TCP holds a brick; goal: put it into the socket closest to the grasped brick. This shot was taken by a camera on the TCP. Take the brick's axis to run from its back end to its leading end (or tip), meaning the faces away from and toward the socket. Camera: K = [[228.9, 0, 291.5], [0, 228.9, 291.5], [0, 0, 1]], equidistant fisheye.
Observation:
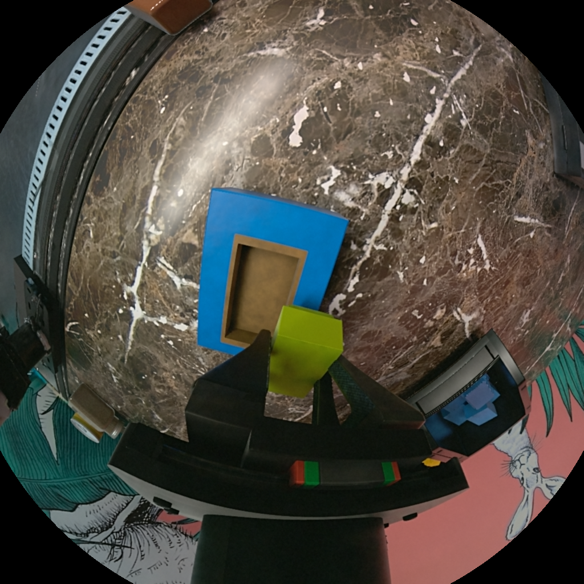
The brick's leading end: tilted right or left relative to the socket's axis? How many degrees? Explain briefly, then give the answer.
Leading end at (297, 340)
20 mm back along its center line: (293, 368)
If it were straight, that would be at (296, 362)
The difference has a component of 1.3 px left
At about 1.8 px/mm, that's 1.3 / 1.8 = 0.7 mm
Its back end leans asin(0.7 / 20) = 2° that way, so its leading end points right
Answer: Right, 2°
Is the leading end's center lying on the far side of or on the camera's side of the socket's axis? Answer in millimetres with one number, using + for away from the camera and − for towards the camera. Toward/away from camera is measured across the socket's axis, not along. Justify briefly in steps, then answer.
Leading end at (297, 340), socket at (257, 302)
Gap along the axis ≈ 10.4 mm
Pushed straight in, it lands at (297, 330)
Its miss has a component of 21.1 px away from the camera
Scale that way ≈ 1.33 px/mm
Offset = 21.1 / 1.33 = 15.9 mm
Answer: 15.9
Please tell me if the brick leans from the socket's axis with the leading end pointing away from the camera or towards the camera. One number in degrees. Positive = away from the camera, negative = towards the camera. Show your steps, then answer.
Leading end at (297, 340)
20 mm back along its center line: (293, 368)
If it were straight, that would be at (296, 362)
The difference has a component of 6.9 px away from the camera
At about 1.29 px/mm, that's 6.9 / 1.29 = 5.3 mm
Its back end leans asin(5.3 / 20) = 15° that way, so its leading end points towards the camera
Answer: -15
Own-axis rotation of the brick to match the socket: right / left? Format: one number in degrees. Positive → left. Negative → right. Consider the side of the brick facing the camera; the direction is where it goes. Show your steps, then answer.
Across its leading end, its midline runs from (276, 335) to (317, 345)
Matched to the socket, that would run from (276, 335) to (318, 345)
So it's rolled about 2° right
Answer: 2
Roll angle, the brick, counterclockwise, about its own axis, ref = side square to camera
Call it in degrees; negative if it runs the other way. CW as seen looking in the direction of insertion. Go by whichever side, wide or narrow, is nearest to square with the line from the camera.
-12
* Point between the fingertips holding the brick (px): (296, 346)
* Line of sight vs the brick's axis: 53°
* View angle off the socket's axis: 31°
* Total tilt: 16°
